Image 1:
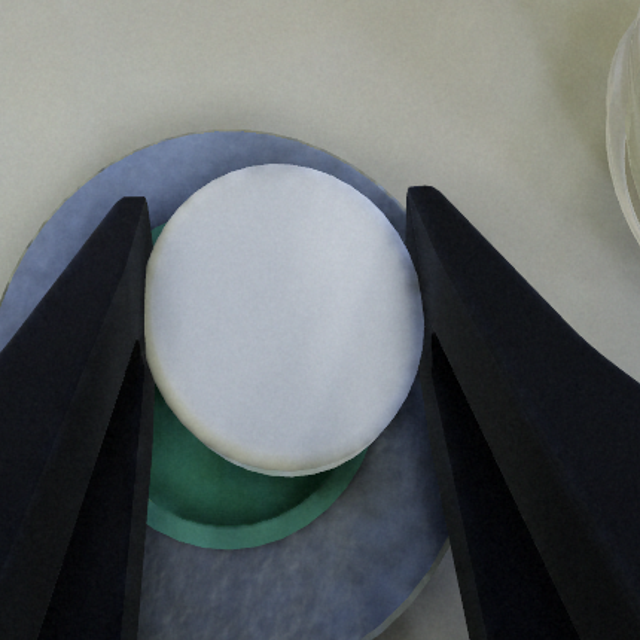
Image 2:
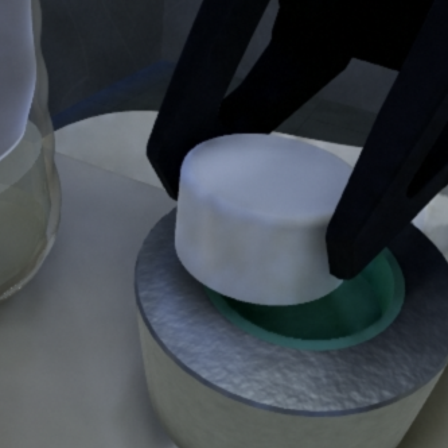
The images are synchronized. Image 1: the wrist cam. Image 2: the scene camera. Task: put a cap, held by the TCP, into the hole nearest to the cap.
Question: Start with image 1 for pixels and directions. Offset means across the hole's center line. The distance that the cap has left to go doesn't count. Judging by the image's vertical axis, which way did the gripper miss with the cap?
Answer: Up

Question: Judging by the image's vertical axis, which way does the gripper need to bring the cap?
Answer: Down

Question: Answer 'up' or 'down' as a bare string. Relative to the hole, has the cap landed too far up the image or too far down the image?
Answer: up

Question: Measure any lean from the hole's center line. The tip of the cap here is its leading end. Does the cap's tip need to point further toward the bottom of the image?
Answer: Yes

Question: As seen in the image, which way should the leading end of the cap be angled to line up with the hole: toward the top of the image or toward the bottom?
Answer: bottom

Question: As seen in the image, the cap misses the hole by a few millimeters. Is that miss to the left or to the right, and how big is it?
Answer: To the right, 7 mm

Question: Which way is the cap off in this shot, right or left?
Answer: It's off to the right.

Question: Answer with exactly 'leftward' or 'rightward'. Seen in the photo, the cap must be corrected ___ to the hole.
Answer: leftward
